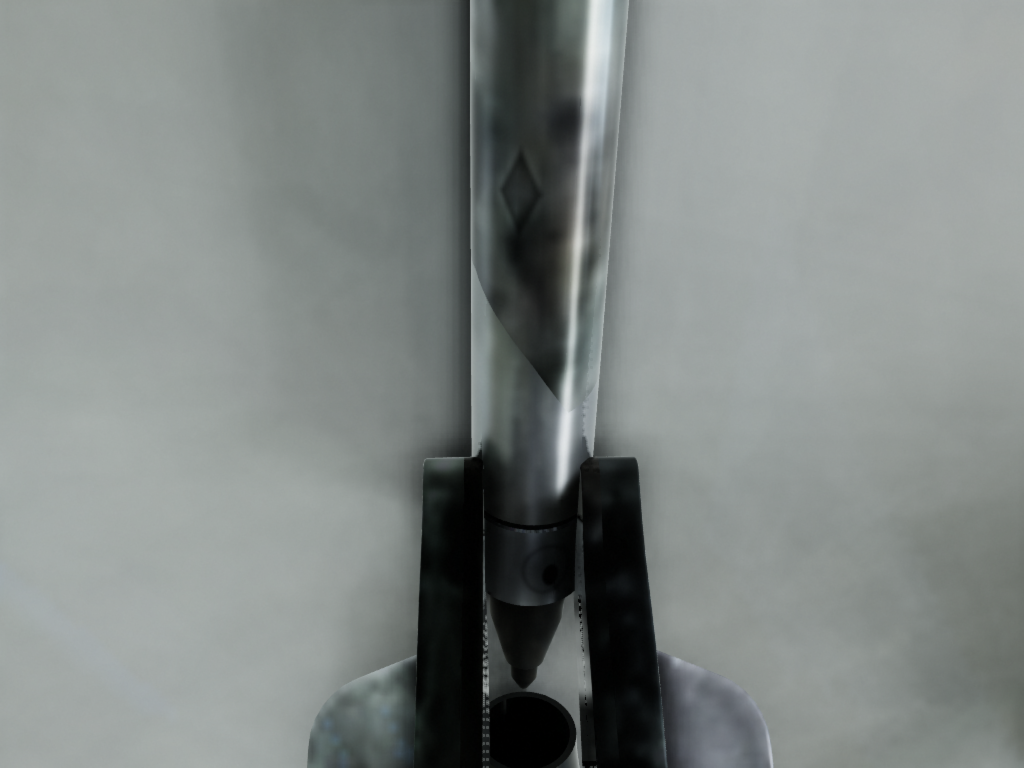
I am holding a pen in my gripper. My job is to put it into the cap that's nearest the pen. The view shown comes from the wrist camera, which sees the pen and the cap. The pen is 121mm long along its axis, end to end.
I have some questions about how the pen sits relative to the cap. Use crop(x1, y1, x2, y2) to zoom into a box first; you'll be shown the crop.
crop(380, 448, 700, 768)
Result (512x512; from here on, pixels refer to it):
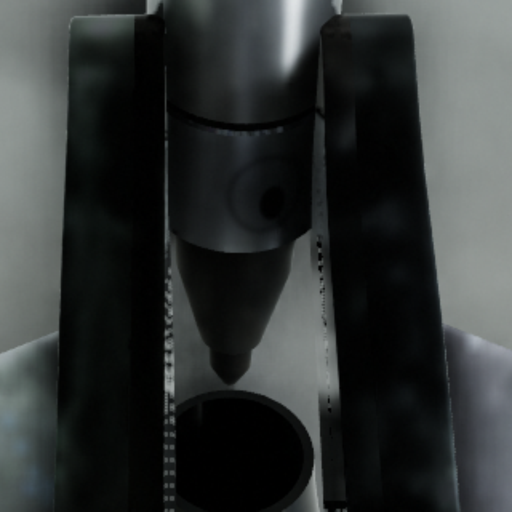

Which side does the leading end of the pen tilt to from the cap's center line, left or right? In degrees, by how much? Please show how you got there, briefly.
Leading end at (229, 380)
30 mm back along its center line: (239, 131)
If it were straight, that would be at (232, 124)
The difference has a component of 6.3 px right
At about 11.91 px/mm, that's 6.3 / 11.91 = 0.5 mm
Its back end leans asin(0.5 / 30) = 1° that way, so its leading end points left
Answer: left, 1°

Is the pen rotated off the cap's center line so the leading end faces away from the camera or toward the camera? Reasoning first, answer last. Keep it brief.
If it were straight, the pen would be seen about 43° from end-on
It's seen about 41° from end-on
Its back end leans 43 - 41 = 2° toward the camera, so its leading end points away from the camera
Answer: away

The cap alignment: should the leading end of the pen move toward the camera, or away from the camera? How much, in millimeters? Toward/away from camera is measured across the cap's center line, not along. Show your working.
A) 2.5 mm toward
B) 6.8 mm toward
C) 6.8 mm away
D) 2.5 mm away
Leading end at (229, 380), cap at (231, 453)
Gap along the axis ≈ 7.0 mm
Pushed straight in, it lands at (229, 432)
Its miss has a component of 21.5 px away from the camera
Scale that way ≈ 8.47 px/mm
Offset = 21.5 / 8.47 = 2.5 mm
Answer: A

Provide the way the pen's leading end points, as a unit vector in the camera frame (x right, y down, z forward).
[-0.02, 0.86, 0.50]

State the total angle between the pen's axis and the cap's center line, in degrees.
2°
